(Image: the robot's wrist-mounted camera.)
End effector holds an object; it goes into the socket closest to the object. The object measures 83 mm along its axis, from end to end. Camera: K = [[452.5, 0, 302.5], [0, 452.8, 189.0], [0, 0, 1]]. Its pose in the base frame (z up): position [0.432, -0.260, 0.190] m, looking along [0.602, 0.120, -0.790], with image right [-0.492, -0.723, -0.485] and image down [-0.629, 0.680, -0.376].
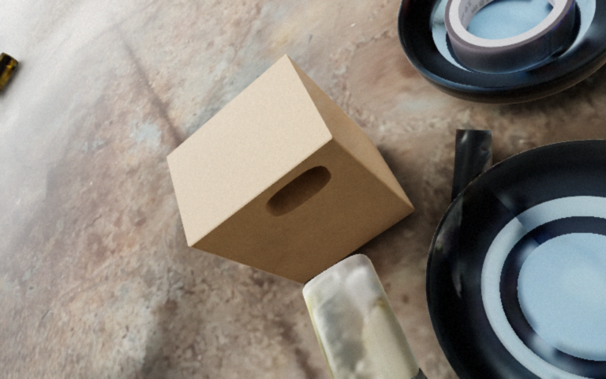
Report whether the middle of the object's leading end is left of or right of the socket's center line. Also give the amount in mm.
0.0 mm
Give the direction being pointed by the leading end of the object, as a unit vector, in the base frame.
[0.97, -0.20, -0.11]
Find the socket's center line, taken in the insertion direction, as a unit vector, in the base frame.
[0.98, -0.19, 0.00]
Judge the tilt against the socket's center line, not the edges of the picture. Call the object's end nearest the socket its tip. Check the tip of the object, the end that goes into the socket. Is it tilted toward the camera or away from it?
Away from it
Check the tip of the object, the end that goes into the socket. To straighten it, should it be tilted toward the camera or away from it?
Toward the camera
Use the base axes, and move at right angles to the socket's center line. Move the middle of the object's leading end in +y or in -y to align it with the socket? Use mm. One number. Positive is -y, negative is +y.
0.1
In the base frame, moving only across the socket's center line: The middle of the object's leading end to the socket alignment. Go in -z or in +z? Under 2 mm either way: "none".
none
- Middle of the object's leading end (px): [334, 273]
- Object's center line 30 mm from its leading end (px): [371, 364]
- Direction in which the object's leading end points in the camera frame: [-0.29, -0.71, 0.65]
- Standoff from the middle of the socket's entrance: 33.8 mm
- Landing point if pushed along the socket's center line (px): [298, 192]
